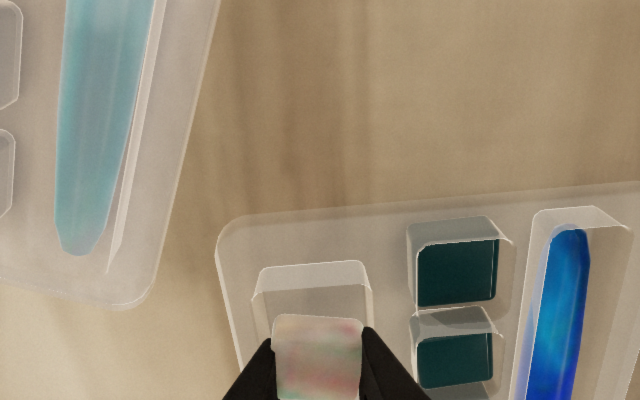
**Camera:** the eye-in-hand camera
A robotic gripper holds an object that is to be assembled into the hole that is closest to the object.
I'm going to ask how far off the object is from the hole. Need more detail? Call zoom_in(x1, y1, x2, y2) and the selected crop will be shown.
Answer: zoom_in(190, 150, 440, 400)
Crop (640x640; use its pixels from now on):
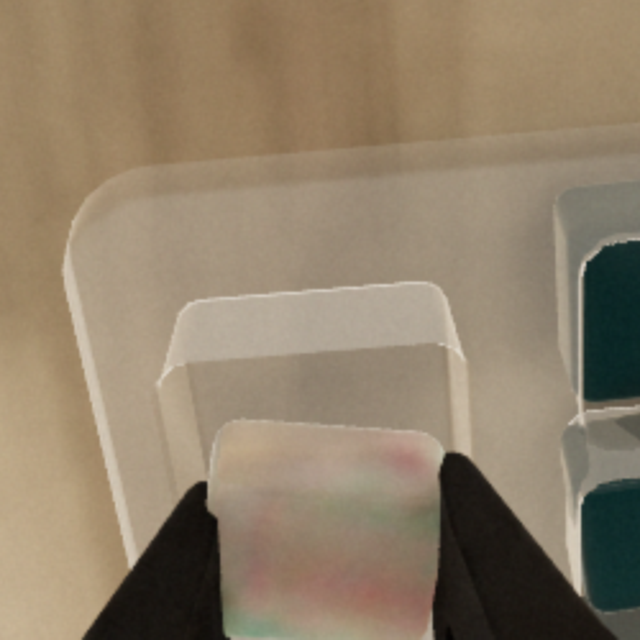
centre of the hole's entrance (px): [322, 468]
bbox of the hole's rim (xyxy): [150, 343, 477, 580]
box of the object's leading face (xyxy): [207, 407, 443, 575]
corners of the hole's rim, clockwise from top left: [150, 368], [468, 343], [477, 559], [191, 580]
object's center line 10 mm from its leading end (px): [322, 575]
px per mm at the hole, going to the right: 10.4
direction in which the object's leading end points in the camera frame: [-0.01, -0.42, 0.91]
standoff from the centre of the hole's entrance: 0.0031 m
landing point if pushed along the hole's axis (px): [321, 471]

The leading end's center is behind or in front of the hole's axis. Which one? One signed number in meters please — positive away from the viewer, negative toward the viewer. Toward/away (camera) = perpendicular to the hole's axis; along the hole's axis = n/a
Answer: 0.0003

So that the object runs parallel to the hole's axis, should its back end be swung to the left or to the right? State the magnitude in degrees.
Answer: 0°

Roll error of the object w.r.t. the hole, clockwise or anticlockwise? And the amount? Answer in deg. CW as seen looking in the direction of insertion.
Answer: clockwise, 10°

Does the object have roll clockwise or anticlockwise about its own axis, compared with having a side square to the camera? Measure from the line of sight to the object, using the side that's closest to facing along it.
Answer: clockwise

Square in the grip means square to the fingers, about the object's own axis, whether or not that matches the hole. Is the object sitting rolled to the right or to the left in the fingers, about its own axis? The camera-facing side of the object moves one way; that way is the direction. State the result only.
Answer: right

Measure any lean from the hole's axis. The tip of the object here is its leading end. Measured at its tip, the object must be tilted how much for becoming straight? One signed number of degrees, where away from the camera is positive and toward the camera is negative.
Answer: -2°

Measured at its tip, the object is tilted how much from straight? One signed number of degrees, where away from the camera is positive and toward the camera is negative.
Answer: +2°
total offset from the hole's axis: 0.0003 m
